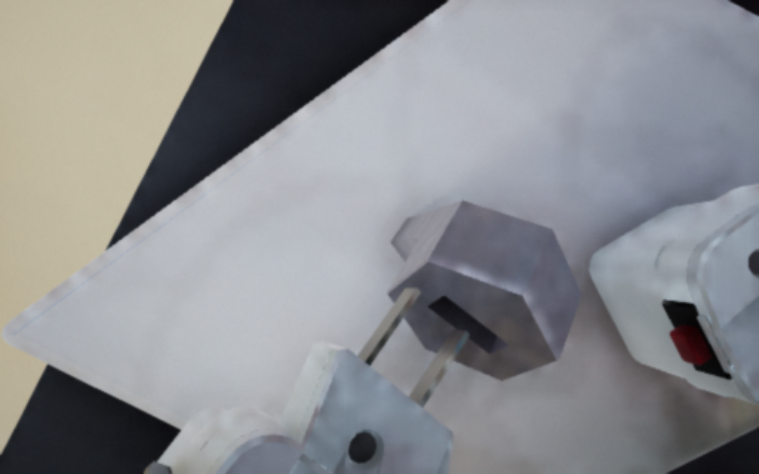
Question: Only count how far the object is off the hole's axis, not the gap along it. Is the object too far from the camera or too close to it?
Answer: Too close to the camera, by 2 mm.
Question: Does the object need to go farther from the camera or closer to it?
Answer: Farther from the camera, by 2 mm.
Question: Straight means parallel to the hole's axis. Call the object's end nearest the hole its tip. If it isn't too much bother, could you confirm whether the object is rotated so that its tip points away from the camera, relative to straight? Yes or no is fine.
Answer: No
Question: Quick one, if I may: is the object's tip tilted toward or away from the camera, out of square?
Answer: Toward
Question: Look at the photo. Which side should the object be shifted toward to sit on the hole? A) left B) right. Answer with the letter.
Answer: B
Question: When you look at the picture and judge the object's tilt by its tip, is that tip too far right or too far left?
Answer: The tip is too far right.
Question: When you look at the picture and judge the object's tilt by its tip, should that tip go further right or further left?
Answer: The tip should go further left.
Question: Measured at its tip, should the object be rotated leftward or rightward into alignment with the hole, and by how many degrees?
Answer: Leftward, 6.1°
